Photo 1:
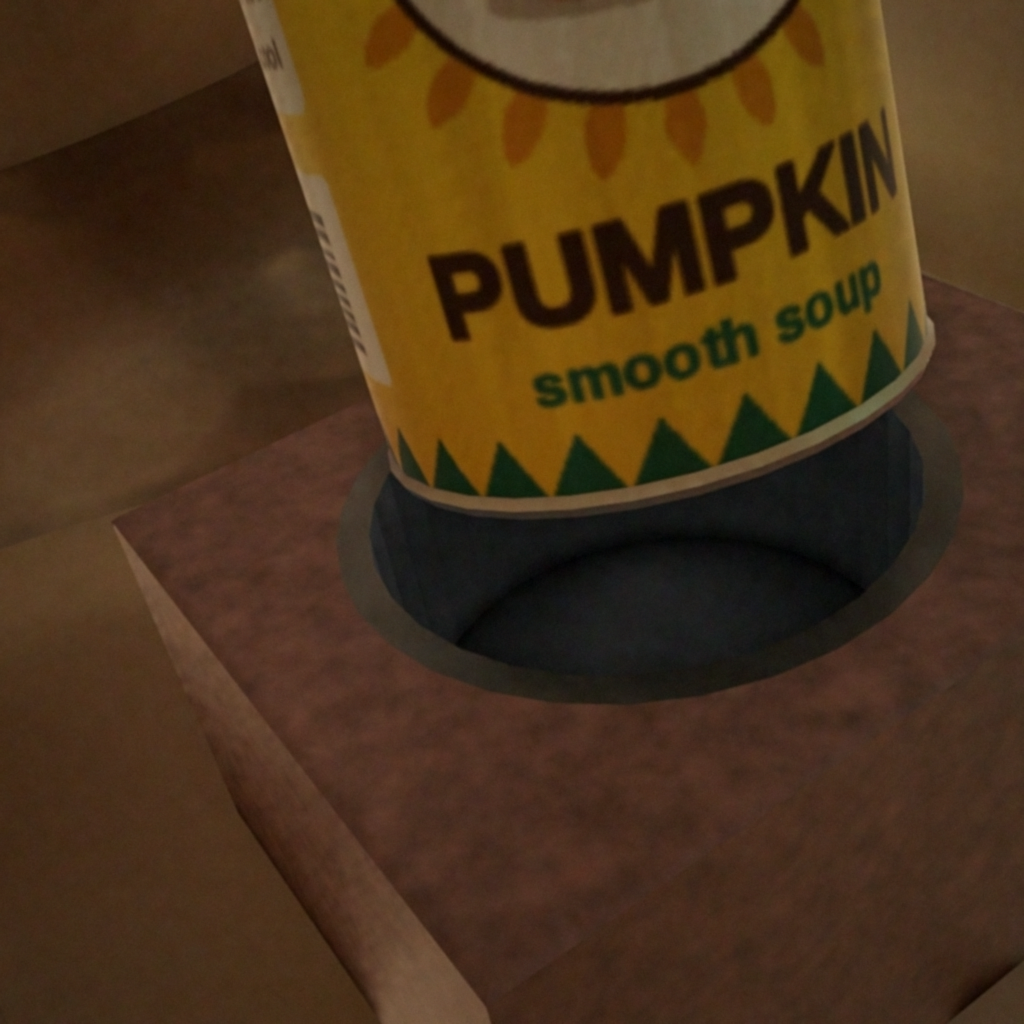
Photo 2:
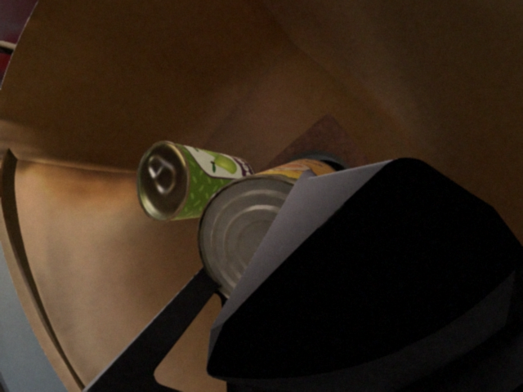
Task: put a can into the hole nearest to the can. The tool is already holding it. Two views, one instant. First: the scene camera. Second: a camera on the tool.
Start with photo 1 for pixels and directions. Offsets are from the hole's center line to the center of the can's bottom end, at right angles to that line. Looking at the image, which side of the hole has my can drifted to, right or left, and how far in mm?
Right, 3 mm

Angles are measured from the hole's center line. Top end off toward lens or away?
away

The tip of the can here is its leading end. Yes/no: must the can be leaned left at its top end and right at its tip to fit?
no

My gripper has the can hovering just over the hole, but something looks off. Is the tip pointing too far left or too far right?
Too far right.

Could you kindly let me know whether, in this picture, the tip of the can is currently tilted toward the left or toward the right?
The tip is tilted toward the right.

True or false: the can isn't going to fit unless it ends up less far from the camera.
True

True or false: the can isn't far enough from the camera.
False

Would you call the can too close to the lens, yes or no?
No
